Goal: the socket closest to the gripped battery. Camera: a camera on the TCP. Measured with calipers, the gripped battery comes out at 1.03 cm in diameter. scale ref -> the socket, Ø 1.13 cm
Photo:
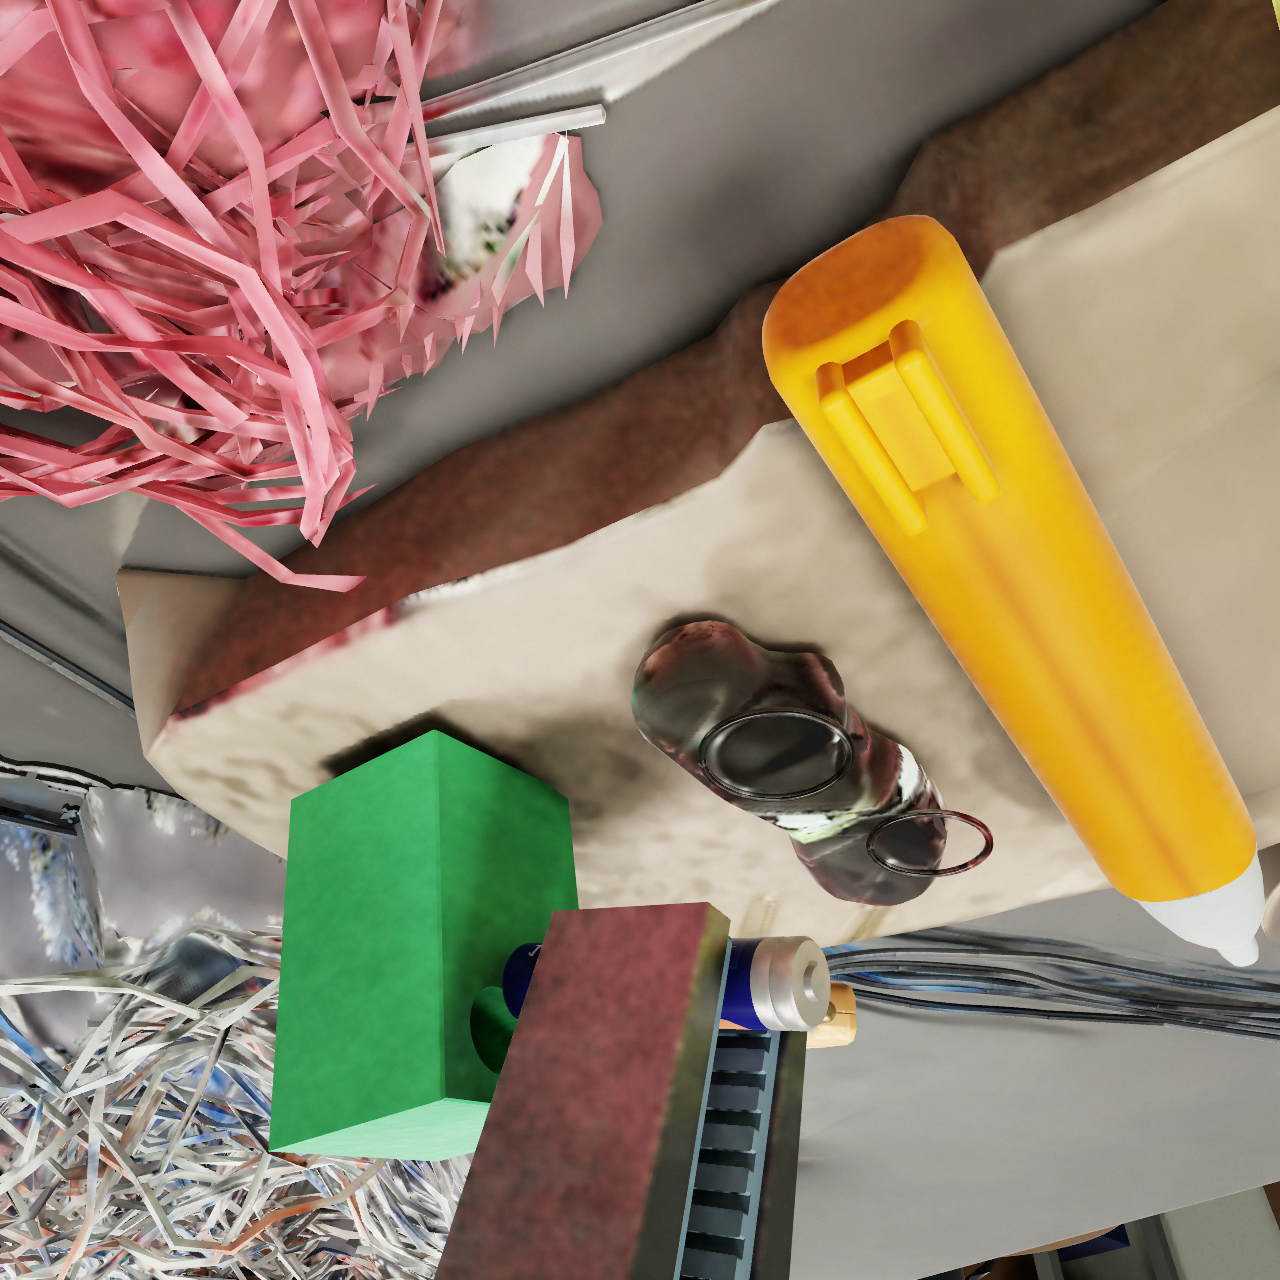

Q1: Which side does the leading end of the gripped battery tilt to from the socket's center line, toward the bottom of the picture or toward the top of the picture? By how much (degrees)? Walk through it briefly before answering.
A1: Leading end at (525, 982)
30 mm back along its center line: (710, 982)
If it were straight, that would be at (712, 918)
The difference has a component of 60.5 px toward the bottom of the picture
At about 8.52 px/mm, that's 60.5 / 8.52 = 7.1 mm
Its rear end leans asin(7.1 / 30) = 14° that way, so its leading end points toward the top of the picture
=> up, 14°
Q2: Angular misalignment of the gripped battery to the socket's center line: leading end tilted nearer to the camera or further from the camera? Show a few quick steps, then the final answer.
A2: If it were straight, the gripped battery would be seen about 54° from end-on
It's seen about 48° from end-on
Its rear end leans 54 - 48 = 6° nearer to the camera, so its leading end points further from the camera
=> further
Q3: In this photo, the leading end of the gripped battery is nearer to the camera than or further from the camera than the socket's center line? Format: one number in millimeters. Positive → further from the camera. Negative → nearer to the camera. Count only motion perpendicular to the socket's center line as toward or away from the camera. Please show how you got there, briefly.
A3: Leading end at (525, 982), socket at (498, 1029)
Gap along the axis ≈ 2.5 mm
Pushed straight in, it lands at (511, 987)
Its miss has a component of 23.0 px further from the camera
Scale that way ≈ 4.66 px/mm
Offset = 23.0 / 4.66 = 4.9 mm
=> 4.9
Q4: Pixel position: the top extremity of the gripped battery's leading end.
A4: (521, 943)
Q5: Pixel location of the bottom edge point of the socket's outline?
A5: (510, 1073)
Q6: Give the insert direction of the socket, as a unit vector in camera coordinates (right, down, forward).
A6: [-0.82, 0.40, 0.41]
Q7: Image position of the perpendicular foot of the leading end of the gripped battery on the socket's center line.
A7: (513, 1025)
